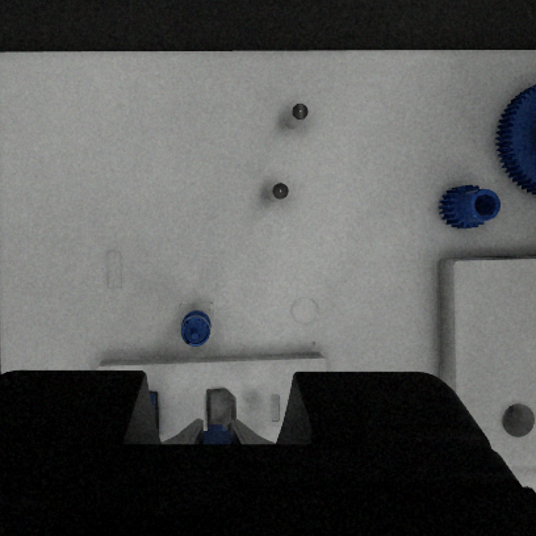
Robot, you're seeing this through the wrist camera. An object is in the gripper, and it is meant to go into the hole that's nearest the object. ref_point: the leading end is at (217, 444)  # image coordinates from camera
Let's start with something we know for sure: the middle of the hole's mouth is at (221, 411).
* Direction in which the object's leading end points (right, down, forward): [-0.02, 0.02, 1.00]
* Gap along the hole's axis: 30.9 mm
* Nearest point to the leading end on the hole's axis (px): (224, 444)
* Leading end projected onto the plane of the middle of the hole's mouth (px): (216, 411)
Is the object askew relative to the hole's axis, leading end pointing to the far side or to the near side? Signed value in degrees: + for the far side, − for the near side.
2
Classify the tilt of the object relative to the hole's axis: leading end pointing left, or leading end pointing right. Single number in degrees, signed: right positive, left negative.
1
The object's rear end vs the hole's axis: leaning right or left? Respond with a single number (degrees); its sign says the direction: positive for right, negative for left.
-1
